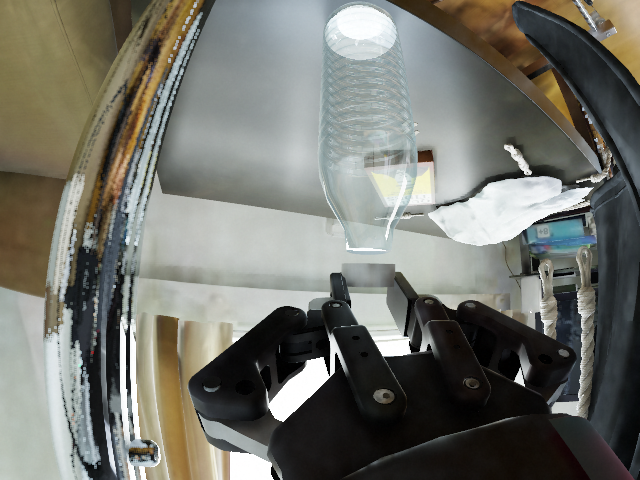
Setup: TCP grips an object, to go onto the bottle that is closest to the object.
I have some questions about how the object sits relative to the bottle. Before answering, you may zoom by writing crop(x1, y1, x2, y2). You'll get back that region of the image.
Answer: crop(320, 220, 420, 320)
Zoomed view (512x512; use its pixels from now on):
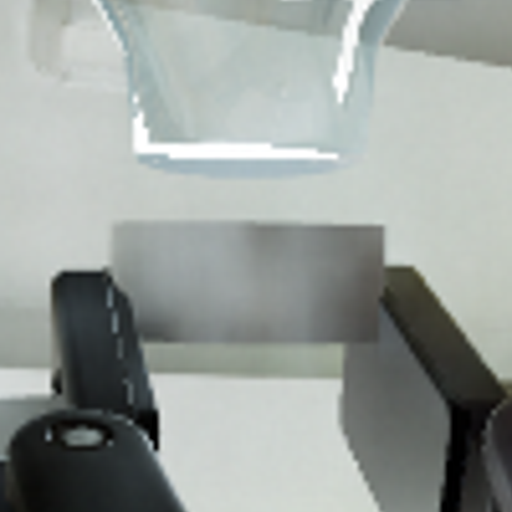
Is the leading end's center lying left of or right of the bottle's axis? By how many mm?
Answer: 0 mm
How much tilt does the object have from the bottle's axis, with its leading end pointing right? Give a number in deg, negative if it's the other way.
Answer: 1
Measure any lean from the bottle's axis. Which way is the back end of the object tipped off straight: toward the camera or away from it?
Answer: The back end is tipped away from the camera.
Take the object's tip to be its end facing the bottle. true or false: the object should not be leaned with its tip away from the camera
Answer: false
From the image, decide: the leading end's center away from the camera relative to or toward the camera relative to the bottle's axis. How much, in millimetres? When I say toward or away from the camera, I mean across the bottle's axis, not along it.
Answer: Hard to tell from this view: probably between 2 mm toward and 11 mm away. A closer look or another angle would help.
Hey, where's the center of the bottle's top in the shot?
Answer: (251, 158)
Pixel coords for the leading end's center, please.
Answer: (248, 224)
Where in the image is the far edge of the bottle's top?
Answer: (251, 178)
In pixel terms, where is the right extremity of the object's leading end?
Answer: (385, 225)
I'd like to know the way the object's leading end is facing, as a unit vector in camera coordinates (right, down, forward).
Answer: [0.02, -1.00, 0.10]
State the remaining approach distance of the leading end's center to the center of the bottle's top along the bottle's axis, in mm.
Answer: 7 mm
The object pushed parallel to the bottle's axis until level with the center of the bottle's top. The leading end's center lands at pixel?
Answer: (248, 159)
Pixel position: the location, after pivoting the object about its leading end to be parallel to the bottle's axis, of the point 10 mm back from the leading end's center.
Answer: (247, 318)
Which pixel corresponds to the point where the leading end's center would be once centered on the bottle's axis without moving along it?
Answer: (251, 224)
